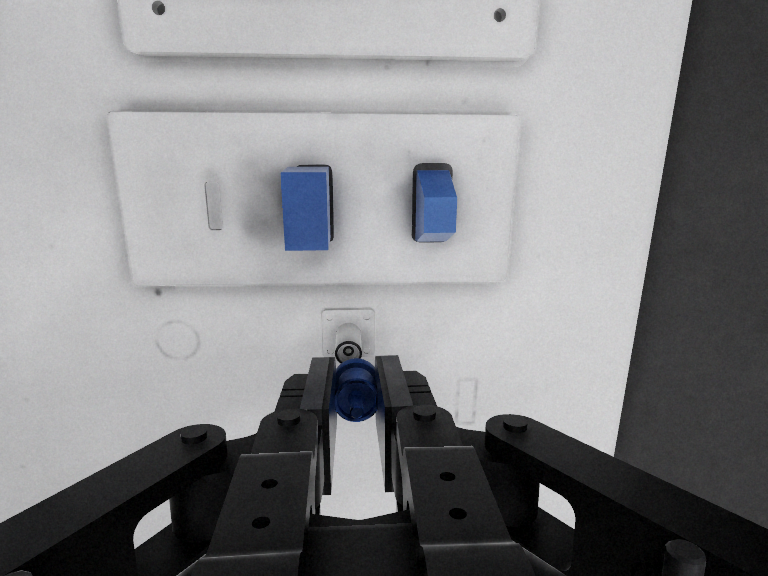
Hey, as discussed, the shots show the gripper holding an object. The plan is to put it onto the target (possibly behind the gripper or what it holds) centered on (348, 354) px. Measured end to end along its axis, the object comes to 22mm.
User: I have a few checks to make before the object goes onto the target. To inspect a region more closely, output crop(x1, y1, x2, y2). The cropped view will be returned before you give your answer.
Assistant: crop(280, 340, 410, 470)
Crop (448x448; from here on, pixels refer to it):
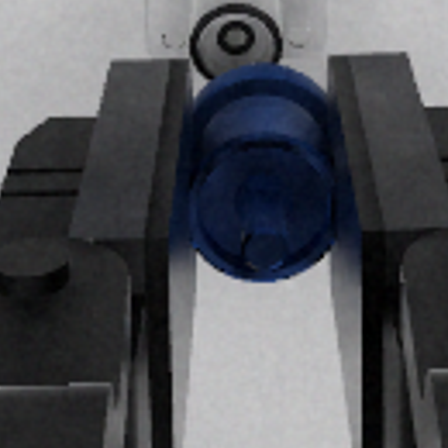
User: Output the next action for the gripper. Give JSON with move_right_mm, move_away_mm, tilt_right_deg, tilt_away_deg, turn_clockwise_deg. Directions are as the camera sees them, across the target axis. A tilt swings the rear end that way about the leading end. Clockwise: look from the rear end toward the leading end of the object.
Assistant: {"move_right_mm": -2.2, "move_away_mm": -7.1, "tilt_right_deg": 0, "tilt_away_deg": 5, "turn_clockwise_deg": 0}
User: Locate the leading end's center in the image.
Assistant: (261, 136)
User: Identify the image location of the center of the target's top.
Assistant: (235, 48)
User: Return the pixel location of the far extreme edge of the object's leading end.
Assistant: (262, 211)
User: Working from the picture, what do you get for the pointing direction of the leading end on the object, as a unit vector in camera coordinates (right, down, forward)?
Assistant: [-0.06, -0.22, 0.97]
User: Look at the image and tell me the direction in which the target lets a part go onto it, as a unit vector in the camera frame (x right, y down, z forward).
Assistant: [-0.06, -0.31, 0.95]
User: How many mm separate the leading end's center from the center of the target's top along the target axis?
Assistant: 3.4 mm
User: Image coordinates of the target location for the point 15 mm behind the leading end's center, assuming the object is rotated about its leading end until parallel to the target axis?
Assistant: (263, 225)
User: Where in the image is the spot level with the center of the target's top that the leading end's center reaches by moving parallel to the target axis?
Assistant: (260, 119)
